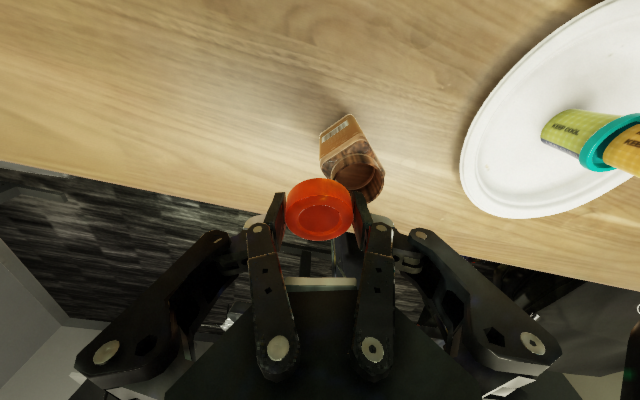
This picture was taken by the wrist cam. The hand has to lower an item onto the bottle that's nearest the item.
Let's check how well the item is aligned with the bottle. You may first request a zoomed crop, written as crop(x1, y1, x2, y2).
crop(230, 100, 430, 300)
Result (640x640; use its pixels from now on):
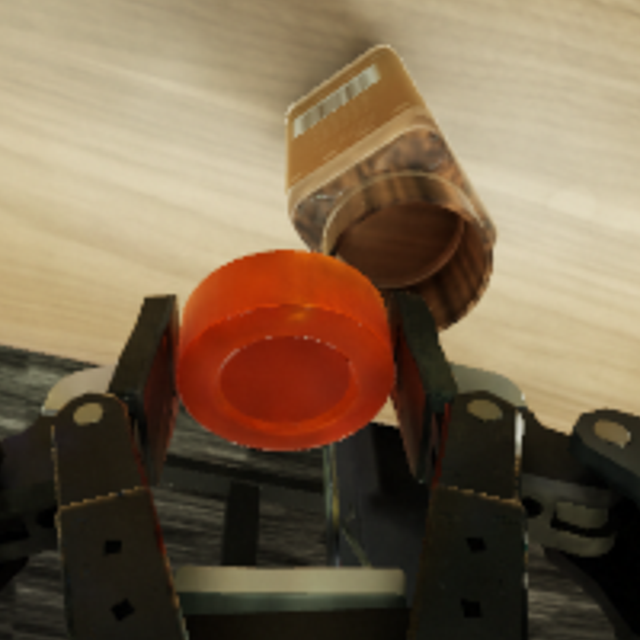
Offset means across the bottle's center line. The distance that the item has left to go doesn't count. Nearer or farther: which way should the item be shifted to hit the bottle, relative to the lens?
Nearer
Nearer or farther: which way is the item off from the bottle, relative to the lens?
Farther
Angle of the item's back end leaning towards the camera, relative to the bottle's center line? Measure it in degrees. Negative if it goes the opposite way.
-8
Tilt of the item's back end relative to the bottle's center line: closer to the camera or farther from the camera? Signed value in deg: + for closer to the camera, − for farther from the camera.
-8
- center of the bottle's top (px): (408, 273)
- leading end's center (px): (284, 331)
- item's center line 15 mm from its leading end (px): (286, 383)
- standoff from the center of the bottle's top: 10 mm
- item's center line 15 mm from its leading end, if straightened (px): (283, 375)
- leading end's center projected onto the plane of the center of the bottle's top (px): (284, 304)
